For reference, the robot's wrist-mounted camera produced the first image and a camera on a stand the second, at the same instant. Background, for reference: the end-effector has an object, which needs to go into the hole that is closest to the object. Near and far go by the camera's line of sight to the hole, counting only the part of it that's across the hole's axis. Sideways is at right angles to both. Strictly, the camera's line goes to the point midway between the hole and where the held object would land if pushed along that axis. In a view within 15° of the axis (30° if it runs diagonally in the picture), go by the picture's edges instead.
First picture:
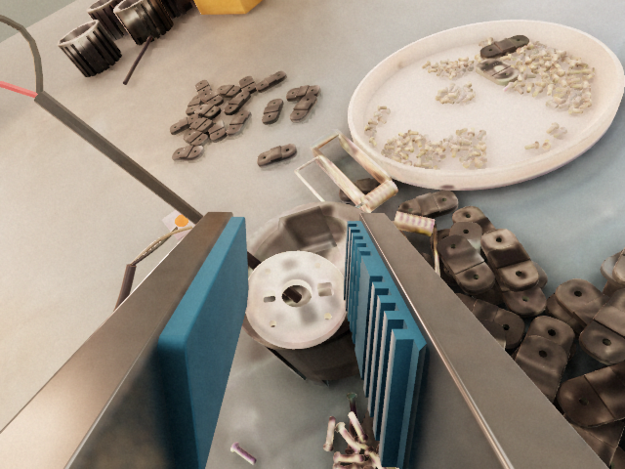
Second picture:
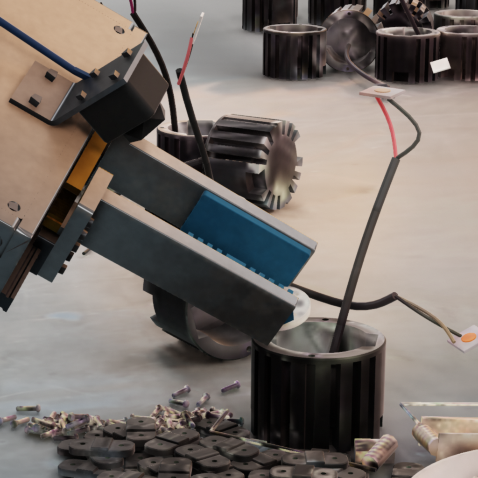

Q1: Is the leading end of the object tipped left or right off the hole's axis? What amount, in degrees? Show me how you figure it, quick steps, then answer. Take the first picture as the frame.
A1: Leading end at [296, 298]
10 mm back along its center line: [296, 277]
If it were straight, that would be at [281, 278]
The difference has a component of 13.0 px right
At about 4.41 px/mm, that's 13.0 / 4.41 = 2.9 mm
Its rear end leans asin(2.9 / 10) = 17° that way, so its leading end points left
So: Left, 17 degrees
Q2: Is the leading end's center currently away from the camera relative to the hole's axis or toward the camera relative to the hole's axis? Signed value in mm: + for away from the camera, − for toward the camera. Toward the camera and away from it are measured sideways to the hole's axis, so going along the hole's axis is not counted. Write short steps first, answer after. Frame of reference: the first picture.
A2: The first picture: leading end at [296, 298], hole at [304, 265]
The second picture: leading end at [277, 310], hole at [318, 337]
Let g be the gap along the axis, d the offset away from the first picture's camera, and s the offset to the right in the first picture
s ≈ -6.9 mm
In the first picture it looks -5.9 mm out along the axis: 0.61 g + 0.79 d + 0.04 s = -5.9
In the second picture it looks 9.7 mm out along the axis: 0.95 g + 0.1 d - 0.3 s = 9.7
Solving: g = 9.6 mm, d = -14.5 mm
So: -14.5
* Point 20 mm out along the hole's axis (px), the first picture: [279, 224]
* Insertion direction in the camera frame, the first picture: [0.31, 0.58, 0.75]
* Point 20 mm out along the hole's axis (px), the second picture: [319, 286]
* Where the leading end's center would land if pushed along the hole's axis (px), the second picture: [276, 334]
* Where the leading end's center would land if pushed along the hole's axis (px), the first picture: [308, 314]
